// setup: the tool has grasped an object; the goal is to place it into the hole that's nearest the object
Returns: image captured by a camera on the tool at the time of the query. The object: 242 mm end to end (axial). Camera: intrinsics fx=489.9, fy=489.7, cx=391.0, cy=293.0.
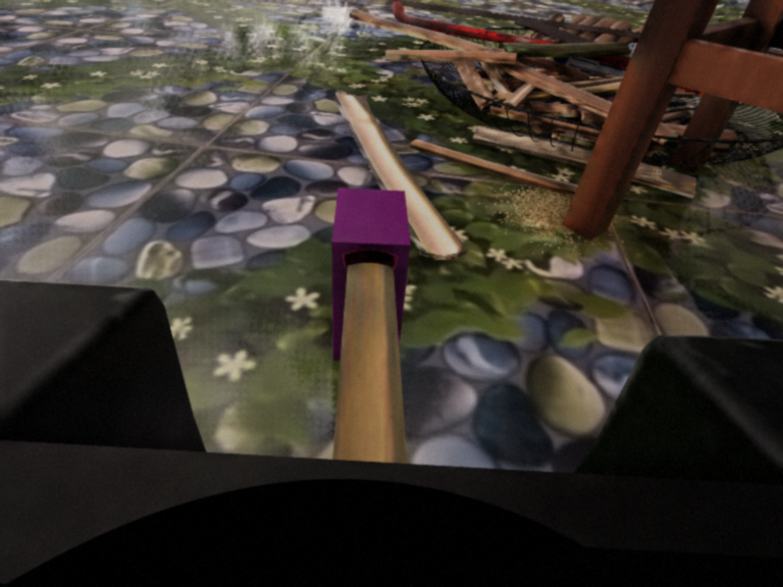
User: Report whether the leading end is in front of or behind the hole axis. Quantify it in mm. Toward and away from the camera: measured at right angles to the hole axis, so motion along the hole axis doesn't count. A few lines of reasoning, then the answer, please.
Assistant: Leading end at [370, 268], hole at [370, 258]
Gap along the axis ≈ 4.6 mm
Pushed straight in, it lands at [370, 263]
Its miss has a component of 4.6 px away from the viewer
Scale that way ≈ 1.68 px/mm
Offset = 4.6 / 1.68 = 2.7 mm
Final answer: behind, 2.7 mm

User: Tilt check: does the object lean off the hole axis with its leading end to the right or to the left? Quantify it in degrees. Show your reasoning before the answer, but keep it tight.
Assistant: Leading end at [370, 268]
50 mm back along its center line: [370, 333]
If it were straight, that would be at [370, 341]
The difference has a component of 0.1 px to the right
At about 2.49 px/mm, that's 0.1 / 2.49 = 0.0 mm
Its tail end leans asin(0.0 / 50) = 0° that way
Final answer: 0 deg

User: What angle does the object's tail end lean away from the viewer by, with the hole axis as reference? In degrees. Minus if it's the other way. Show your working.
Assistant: Leading end at [370, 268]
50 mm back along its center line: [370, 333]
If it were straight, that would be at [370, 341]
The difference has a component of 7.9 px toward the viewer
At about 1.8 px/mm, that's 7.9 / 1.8 = 4.4 mm
Its tail end leans asin(4.4 / 50) = 5° that way, so its leading end points away from the viewer
Final answer: -5

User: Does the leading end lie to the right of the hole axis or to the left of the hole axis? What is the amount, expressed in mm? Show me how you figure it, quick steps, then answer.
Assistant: Leading end at [370, 268], hole at [370, 258]
Gap along the axis ≈ 4.6 mm
Pushed straight in, it lands at [370, 263]
Its miss has a component of 0.4 px to the right
Scale that way ≈ 2.05 px/mm
Offset = 0.4 / 2.05 = 0.2 mm
Final answer: right, 0.2 mm

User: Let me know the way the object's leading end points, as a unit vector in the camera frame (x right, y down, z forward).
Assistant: [-0.03, -0.56, 0.83]

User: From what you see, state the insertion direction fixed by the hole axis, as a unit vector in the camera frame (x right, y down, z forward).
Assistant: [-0.03, -0.63, 0.78]
